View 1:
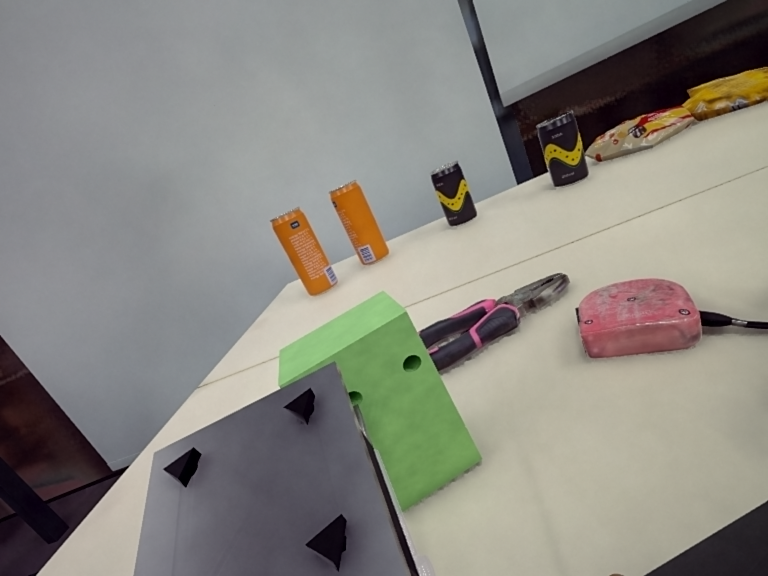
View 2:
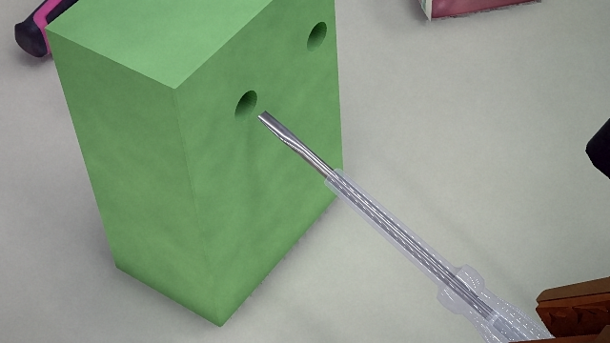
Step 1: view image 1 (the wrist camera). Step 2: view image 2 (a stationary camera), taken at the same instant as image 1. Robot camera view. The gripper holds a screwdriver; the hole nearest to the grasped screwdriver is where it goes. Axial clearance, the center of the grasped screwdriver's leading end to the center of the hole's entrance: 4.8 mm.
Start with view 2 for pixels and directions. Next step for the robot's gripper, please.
Swing the screwdriver's tail end 16.0 degrees toward the top of the picture and 14.8 degrees nearer to the camera, pivoting on its leading end. Then push it straight in.
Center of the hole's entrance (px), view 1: [352, 400]
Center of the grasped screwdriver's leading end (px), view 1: [354, 405]
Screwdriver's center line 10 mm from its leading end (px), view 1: [361, 425]
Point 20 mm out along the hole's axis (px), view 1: [361, 425]
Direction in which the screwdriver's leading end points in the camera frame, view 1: [-0.34, -0.53, 0.78]
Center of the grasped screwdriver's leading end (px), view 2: [261, 114]
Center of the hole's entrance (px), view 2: [246, 106]
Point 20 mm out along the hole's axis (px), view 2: [313, 137]
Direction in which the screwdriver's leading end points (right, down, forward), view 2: [-0.74, -0.65, 0.17]
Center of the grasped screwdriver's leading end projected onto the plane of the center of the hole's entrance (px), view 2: [245, 106]
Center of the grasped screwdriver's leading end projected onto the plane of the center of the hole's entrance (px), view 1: [352, 400]
